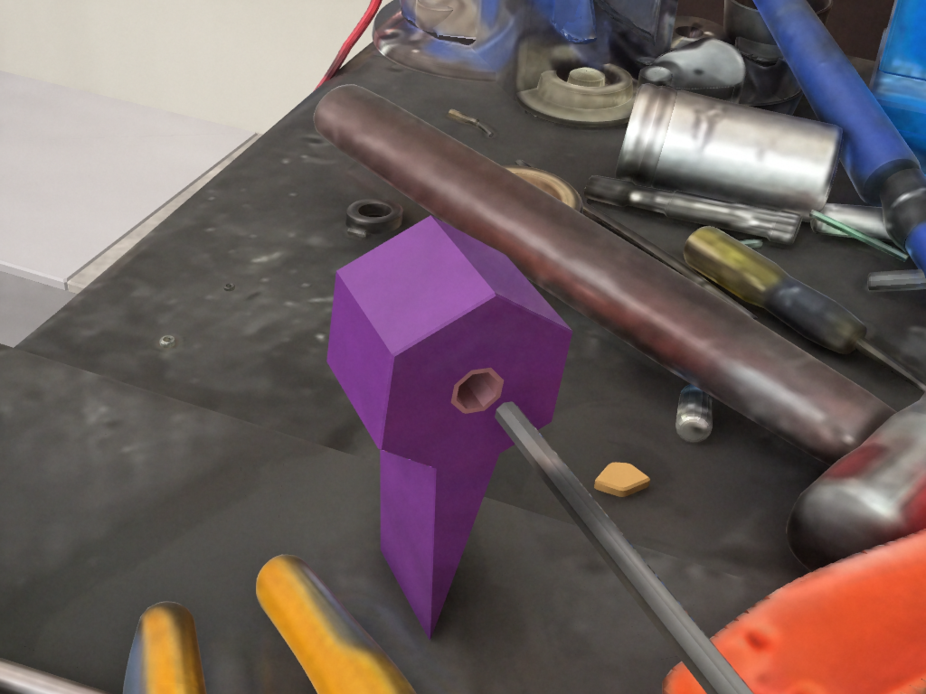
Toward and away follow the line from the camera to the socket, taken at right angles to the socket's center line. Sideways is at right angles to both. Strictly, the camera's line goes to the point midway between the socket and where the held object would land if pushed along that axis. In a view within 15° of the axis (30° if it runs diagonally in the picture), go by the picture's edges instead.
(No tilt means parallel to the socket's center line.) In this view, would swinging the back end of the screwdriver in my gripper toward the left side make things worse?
No
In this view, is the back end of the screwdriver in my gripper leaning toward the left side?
No
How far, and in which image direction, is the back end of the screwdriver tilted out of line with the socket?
1.7° to the right
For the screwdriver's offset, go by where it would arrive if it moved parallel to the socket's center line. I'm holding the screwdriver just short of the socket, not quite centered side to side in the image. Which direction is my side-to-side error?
Rightward.
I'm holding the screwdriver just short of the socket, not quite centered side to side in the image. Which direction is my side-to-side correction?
Leftward.
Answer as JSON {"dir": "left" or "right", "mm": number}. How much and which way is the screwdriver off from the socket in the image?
{"dir": "right", "mm": 2.2}
